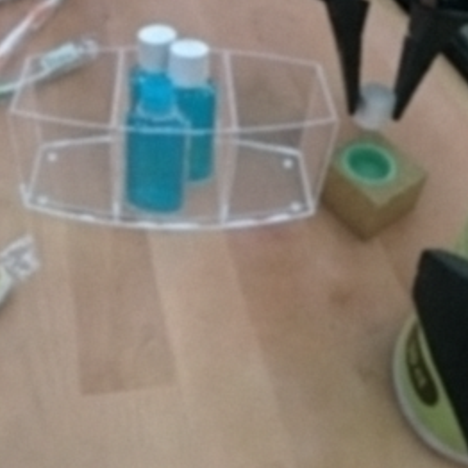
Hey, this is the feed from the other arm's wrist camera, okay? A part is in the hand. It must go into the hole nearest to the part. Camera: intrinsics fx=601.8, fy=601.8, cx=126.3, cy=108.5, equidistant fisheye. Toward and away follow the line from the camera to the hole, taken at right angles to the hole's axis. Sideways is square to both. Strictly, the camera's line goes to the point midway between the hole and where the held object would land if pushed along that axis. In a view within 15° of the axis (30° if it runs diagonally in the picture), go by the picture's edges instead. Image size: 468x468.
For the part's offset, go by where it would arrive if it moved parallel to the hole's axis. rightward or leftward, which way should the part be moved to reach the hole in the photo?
rightward
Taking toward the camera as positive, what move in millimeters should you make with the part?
8 mm
